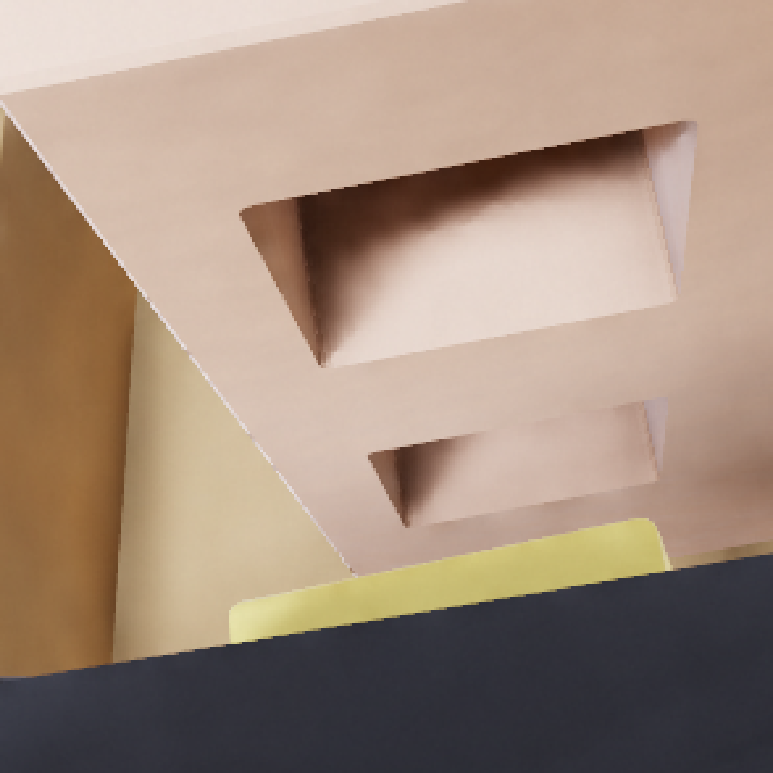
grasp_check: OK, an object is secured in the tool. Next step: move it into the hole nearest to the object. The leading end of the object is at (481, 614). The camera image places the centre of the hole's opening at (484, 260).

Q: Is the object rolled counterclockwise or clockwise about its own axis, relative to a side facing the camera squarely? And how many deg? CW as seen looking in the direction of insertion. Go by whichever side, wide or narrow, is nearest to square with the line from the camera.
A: counterclockwise, 10 degrees
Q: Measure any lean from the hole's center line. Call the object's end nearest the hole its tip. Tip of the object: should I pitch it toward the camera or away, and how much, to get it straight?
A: Toward, 5°
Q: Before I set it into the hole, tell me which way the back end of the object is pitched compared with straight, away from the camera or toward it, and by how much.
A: Toward the camera by 5°
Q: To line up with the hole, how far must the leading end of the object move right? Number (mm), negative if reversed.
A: 5
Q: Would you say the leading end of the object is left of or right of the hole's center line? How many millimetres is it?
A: left, 5 mm
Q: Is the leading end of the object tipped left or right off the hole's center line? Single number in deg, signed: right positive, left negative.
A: 1
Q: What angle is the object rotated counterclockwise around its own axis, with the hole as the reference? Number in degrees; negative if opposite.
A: 7
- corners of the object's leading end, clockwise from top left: (222, 601), (653, 510), (694, 624), (352, 692)
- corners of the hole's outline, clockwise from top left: (235, 208), (698, 117), (679, 301), (321, 370)
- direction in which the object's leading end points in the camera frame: [-0.14, -0.92, 0.37]
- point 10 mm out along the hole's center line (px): (506, 376)
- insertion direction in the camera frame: [-0.17, -0.94, 0.28]
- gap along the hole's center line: 28 mm
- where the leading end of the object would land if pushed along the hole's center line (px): (421, 271)
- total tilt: 5 degrees
